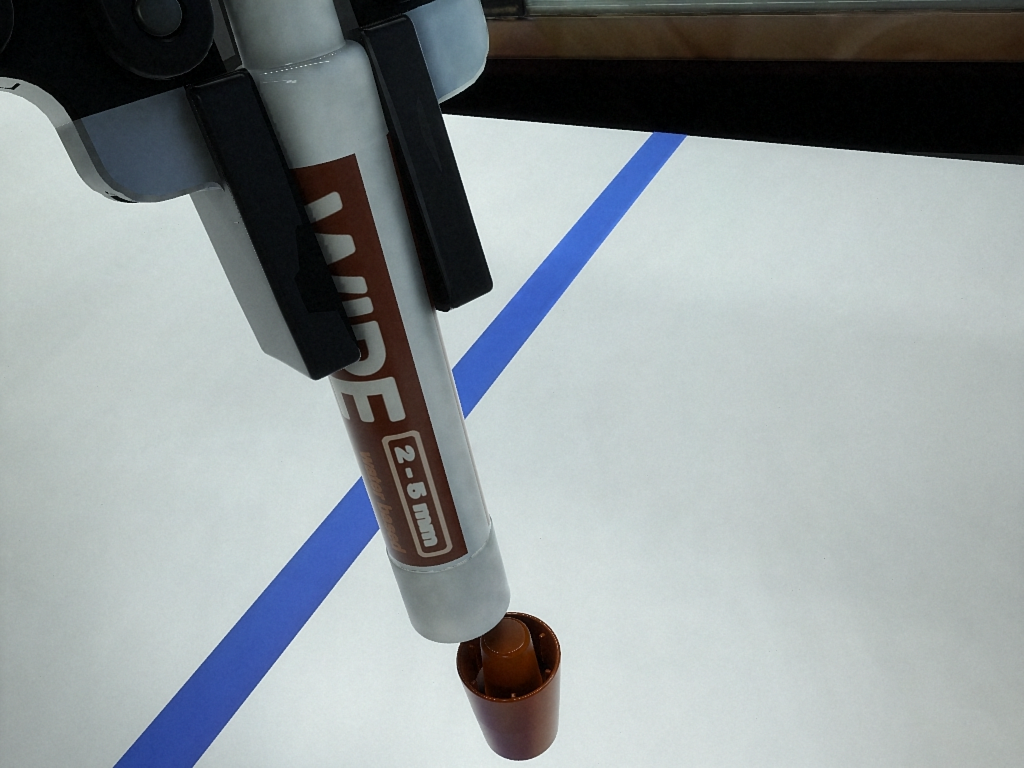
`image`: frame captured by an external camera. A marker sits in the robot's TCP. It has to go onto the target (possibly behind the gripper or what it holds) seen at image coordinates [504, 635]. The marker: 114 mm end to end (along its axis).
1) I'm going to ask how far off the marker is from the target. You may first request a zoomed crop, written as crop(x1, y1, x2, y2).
crop(320, 410, 610, 700)
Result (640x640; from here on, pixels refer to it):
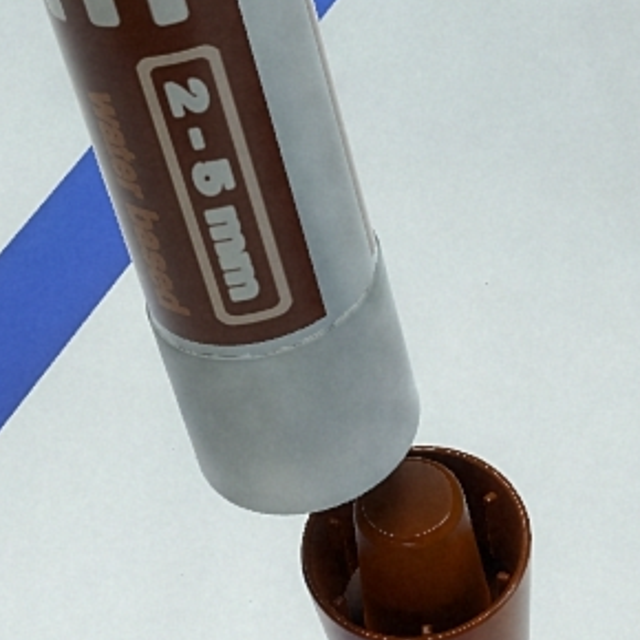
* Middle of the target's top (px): [407, 498]
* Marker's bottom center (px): [309, 428]
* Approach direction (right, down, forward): [0.11, 0.78, 0.62]
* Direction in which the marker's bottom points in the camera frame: [0.19, 0.84, 0.51]
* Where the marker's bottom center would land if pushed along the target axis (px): [319, 475]
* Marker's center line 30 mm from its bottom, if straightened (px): [247, 154]

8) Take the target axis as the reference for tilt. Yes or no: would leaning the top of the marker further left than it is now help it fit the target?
no

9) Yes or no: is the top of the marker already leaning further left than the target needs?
yes

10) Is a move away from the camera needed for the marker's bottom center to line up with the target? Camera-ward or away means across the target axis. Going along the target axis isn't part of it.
No

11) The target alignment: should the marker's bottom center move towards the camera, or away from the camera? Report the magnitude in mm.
Towards, 4.0 mm

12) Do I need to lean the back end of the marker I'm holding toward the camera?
Yes.

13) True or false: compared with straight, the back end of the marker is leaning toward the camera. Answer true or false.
false
